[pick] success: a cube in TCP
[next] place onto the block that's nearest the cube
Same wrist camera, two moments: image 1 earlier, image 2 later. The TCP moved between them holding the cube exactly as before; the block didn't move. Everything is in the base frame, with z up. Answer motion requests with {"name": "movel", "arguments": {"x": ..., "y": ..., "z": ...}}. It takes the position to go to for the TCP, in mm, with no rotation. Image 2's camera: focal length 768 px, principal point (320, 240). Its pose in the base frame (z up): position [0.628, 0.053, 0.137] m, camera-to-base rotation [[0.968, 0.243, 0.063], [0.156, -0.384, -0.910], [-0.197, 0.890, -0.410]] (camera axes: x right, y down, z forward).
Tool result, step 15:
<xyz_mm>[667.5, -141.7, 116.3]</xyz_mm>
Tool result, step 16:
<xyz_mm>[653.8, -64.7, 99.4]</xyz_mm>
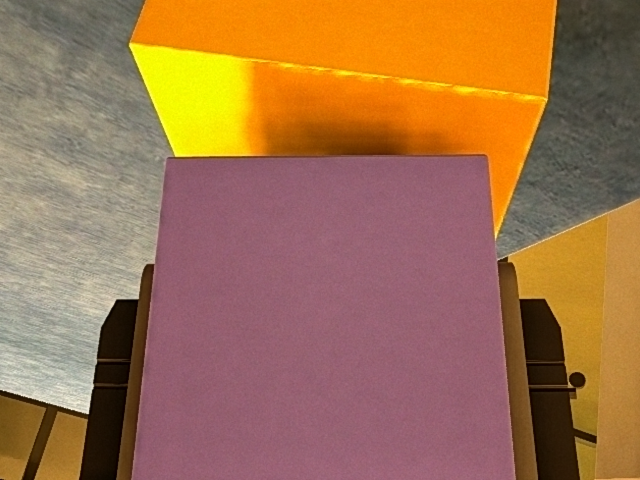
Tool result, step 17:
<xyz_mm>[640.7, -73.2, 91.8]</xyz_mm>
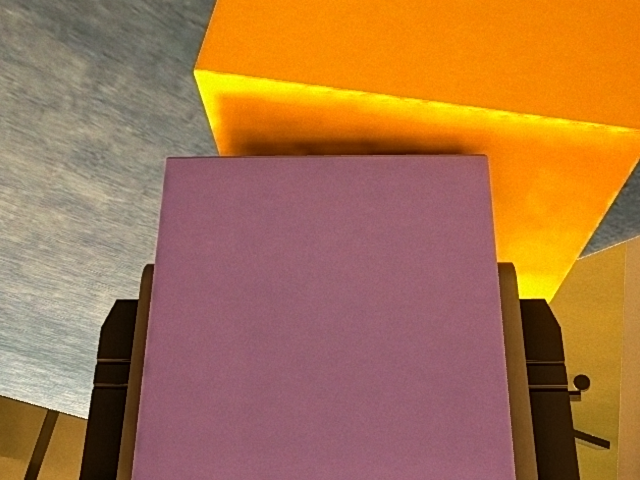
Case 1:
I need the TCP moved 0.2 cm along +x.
{"name": "movel", "arguments": {"x": 642.7, "y": -73.2, "z": 91.8}}

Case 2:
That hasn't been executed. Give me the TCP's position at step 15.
[667.5, -141.7, 116.3]
